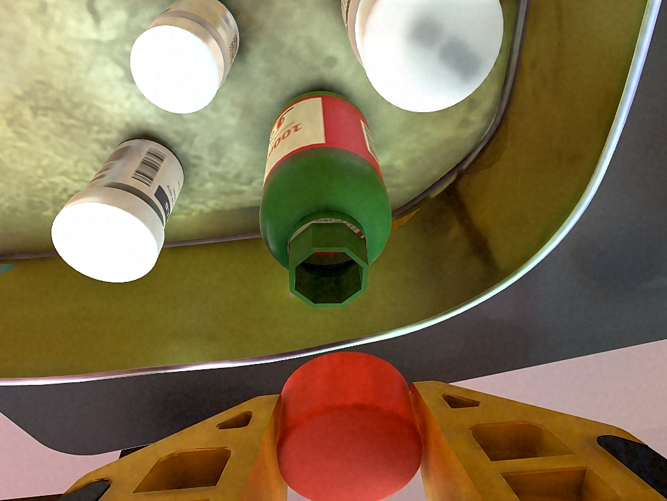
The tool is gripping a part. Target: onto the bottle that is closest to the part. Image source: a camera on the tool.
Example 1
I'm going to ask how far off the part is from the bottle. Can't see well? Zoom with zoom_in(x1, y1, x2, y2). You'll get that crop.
zoom_in(180, 141, 540, 501)
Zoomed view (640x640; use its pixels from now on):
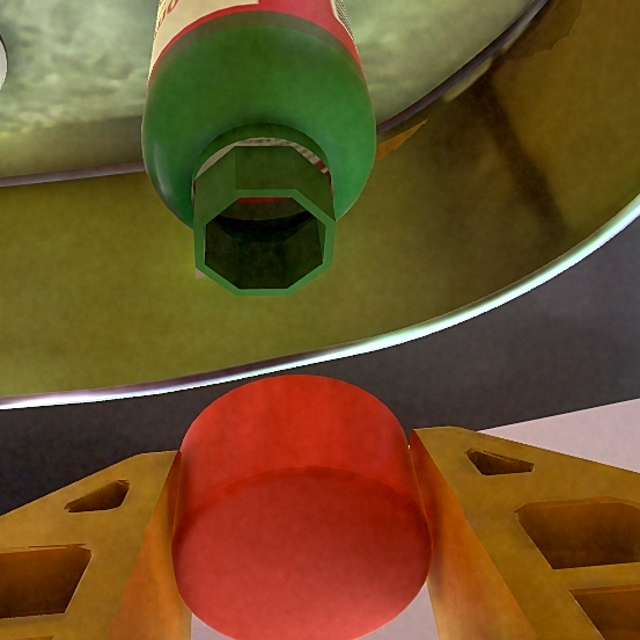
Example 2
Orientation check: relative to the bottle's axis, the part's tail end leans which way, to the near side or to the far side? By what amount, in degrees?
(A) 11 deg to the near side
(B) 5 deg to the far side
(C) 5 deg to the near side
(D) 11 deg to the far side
A
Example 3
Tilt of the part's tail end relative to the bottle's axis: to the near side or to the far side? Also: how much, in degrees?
near side, 11 deg
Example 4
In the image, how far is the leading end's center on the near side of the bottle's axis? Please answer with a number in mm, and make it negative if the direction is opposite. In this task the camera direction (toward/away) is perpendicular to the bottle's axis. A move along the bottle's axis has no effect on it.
-5.1
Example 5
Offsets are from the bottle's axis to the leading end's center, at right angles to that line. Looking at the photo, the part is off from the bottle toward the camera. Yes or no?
No
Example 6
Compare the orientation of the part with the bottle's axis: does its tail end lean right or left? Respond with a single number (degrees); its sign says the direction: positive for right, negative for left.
0
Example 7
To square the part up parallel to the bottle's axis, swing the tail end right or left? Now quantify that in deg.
0 deg
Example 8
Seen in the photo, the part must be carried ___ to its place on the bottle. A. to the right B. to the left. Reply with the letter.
B
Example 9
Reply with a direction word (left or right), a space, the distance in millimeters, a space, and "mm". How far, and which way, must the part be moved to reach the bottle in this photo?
left 2.0 mm
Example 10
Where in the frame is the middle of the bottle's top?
[263, 245]
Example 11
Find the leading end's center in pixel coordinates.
[293, 463]
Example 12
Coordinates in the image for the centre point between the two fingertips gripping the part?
[299, 477]
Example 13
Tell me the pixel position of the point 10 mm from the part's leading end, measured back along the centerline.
[299, 532]
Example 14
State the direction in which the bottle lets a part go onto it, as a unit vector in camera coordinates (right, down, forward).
[-0.05, -0.61, 0.79]
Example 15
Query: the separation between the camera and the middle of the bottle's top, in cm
12.0 cm
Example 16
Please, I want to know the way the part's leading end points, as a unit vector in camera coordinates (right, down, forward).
[-0.04, -0.44, 0.90]
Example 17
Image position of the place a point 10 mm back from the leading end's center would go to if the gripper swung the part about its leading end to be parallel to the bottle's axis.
[300, 544]
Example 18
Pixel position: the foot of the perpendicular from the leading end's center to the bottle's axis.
[275, 439]
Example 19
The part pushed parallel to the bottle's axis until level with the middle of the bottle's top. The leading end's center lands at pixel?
[278, 270]
